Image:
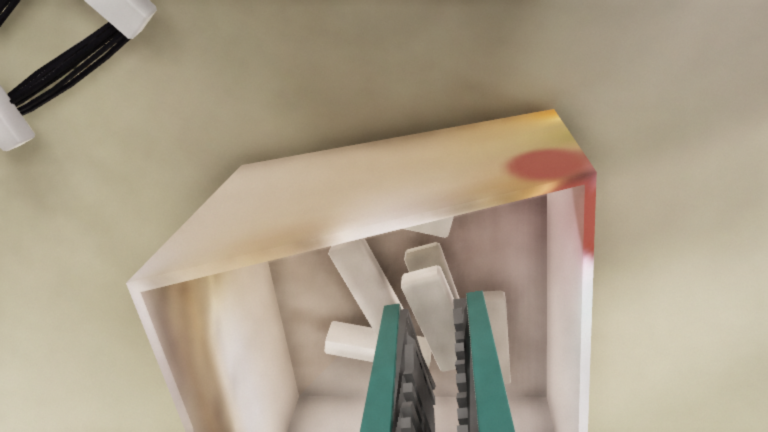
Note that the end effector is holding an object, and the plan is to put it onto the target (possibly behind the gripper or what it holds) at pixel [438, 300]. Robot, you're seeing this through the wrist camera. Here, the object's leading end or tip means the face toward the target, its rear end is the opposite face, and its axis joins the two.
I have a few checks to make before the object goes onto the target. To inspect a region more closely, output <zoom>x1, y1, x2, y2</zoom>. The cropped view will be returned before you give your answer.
<zoom>330, 180, 560, 410</zoom>
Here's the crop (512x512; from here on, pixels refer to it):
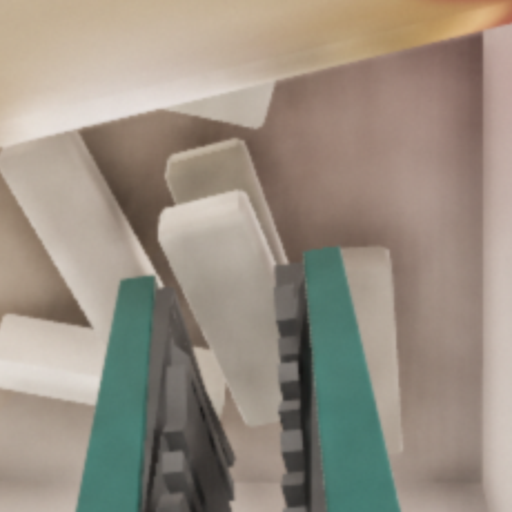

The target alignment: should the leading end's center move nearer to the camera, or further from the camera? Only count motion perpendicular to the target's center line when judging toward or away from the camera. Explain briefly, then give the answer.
Leading end at [245, 297], target at [240, 268]
Gap along the axis ≈ 11.2 mm
Pushed straight on, it lands at [247, 244]
Its miss has a component of 23.6 px nearer to the camera
Scale that way ≈ 6.38 px/mm
Offset = 23.6 / 6.38 = 3.7 mm
Answer: Further

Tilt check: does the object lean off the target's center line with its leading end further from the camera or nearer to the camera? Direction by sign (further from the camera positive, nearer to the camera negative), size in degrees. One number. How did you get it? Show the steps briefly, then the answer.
If it were straight, the object would be seen about 37° from end-on
It's seen about 42° from end-on
Its rear end leans 42 - 37 = 5° further from the camera, so its leading end points nearer to the camera
Answer: -5

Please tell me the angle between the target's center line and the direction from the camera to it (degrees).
35

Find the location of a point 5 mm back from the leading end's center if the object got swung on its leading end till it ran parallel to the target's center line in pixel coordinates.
[245, 323]
